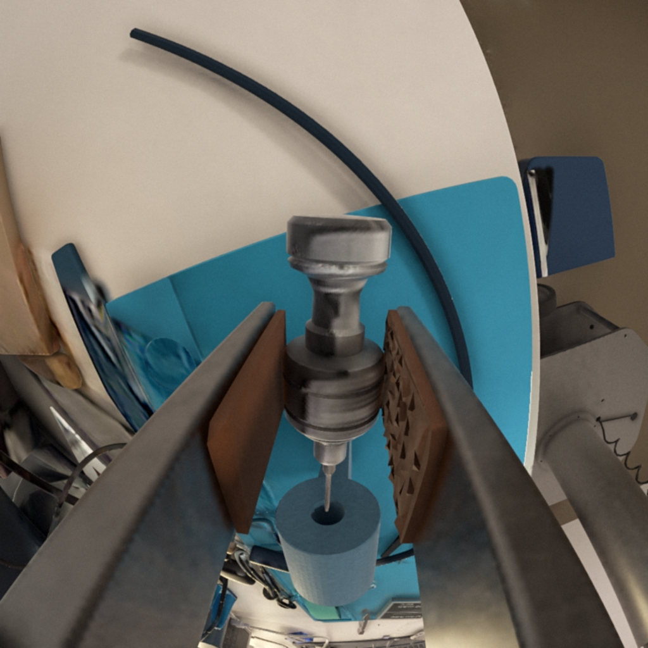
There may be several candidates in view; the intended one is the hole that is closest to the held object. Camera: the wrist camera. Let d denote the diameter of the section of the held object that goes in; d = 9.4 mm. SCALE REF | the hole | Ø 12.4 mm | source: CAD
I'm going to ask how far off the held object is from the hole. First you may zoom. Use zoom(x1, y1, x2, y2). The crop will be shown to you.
zoom(250, 420, 400, 570)
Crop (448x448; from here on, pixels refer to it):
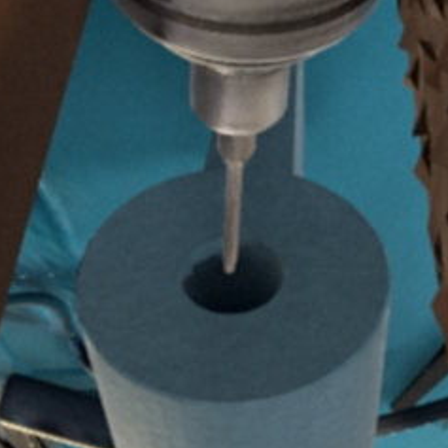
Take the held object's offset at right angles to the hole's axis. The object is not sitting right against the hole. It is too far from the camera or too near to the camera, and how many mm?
Too near to the camera, by 3.4 mm.
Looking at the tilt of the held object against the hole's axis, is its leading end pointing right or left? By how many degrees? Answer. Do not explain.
5° left
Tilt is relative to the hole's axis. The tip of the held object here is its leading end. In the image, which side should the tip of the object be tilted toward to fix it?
Right
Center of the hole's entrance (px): [232, 274]
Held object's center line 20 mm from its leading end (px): [235, 153]
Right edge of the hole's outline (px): [284, 269]
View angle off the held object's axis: 38°
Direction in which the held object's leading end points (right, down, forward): [-0.03, 0.94, 0.35]
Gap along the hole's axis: 5.1 mm
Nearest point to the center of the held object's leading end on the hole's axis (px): [230, 248]
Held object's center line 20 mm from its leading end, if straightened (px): [219, 153]
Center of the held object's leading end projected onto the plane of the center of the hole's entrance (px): [231, 296]
